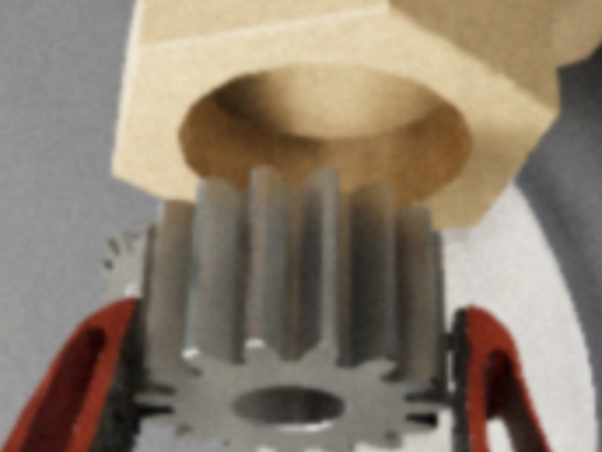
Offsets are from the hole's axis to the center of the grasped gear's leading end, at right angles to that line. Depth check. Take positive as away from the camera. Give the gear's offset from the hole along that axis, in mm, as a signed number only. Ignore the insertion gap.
+4.4
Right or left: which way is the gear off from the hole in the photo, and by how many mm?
Left, 4.0 mm
